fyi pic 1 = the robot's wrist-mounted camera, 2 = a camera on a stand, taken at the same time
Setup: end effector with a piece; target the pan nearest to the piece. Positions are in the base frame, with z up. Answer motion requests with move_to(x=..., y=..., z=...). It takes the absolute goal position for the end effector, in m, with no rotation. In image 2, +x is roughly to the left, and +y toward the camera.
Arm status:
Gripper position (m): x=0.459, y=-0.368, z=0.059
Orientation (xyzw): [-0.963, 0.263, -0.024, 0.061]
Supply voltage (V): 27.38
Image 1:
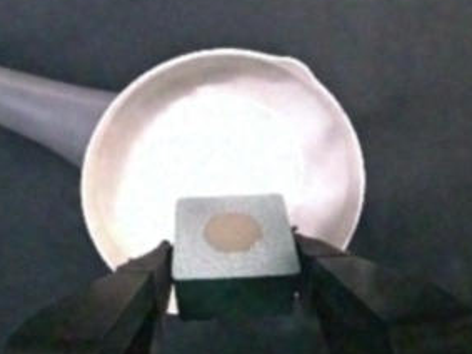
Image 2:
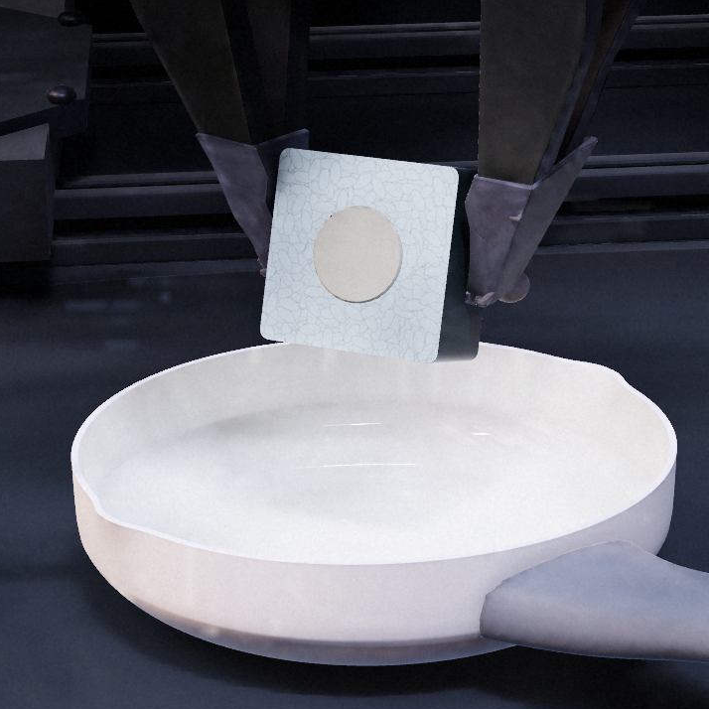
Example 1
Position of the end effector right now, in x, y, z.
x=0.459, y=-0.368, z=0.059

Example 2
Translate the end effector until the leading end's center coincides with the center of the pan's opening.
move_to(x=0.459, y=-0.368, z=0.041)

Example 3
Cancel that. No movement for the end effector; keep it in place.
move_to(x=0.459, y=-0.368, z=0.059)
